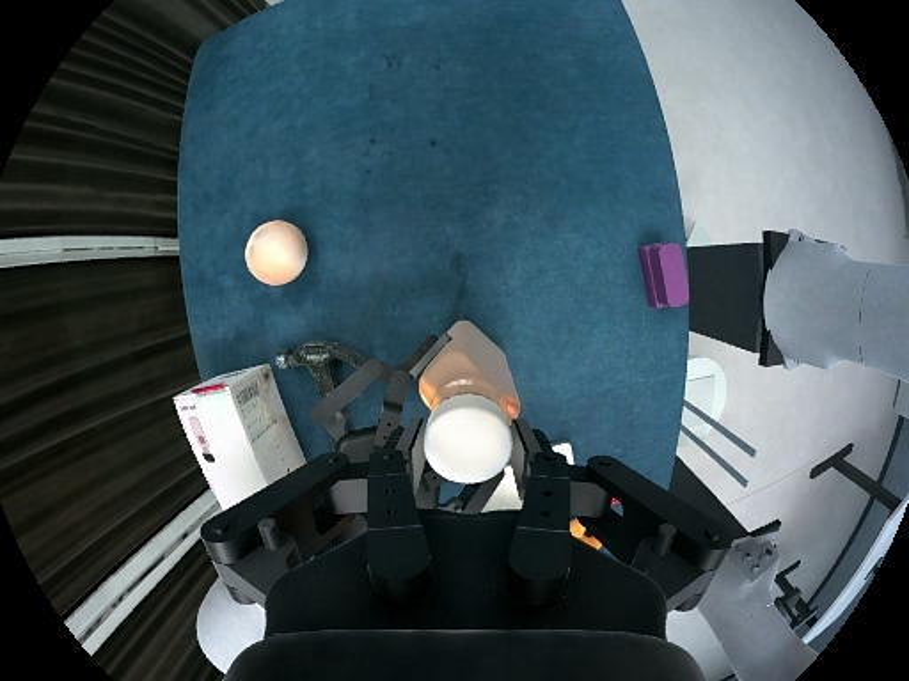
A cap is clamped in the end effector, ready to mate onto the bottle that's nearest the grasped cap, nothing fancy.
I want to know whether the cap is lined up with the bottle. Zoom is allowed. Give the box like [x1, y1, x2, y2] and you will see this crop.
[400, 350, 580, 530]
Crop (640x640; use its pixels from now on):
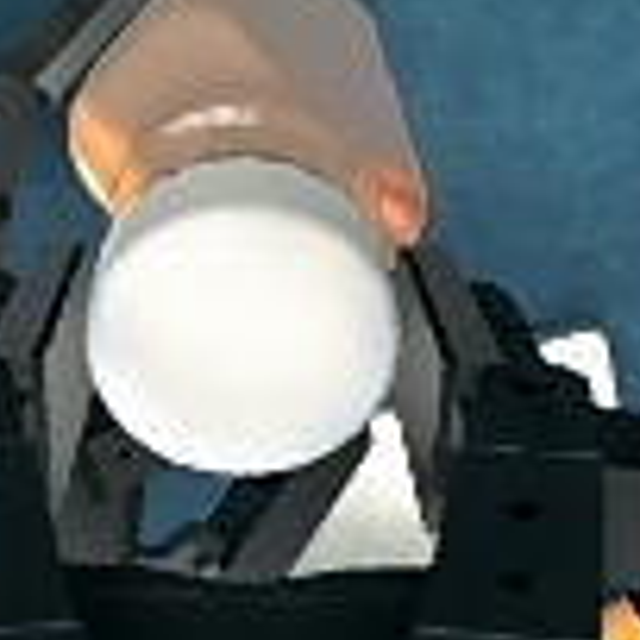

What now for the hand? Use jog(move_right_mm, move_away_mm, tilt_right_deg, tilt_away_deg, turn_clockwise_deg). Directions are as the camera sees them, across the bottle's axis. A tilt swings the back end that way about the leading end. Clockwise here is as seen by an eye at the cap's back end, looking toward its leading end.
jog(-0.3, -0.2, -1, -2, 0)

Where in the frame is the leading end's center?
(243, 294)

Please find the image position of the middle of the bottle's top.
(243, 259)

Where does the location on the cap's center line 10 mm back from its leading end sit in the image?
(243, 331)

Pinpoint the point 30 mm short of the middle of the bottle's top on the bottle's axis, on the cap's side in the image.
(236, 364)

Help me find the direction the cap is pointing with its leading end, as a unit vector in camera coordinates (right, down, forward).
[0.04, -0.23, 0.97]

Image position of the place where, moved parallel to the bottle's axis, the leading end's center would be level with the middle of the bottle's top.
(245, 261)

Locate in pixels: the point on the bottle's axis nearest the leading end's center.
(241, 292)

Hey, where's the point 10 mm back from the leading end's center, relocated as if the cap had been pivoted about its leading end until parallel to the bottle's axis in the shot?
(241, 329)
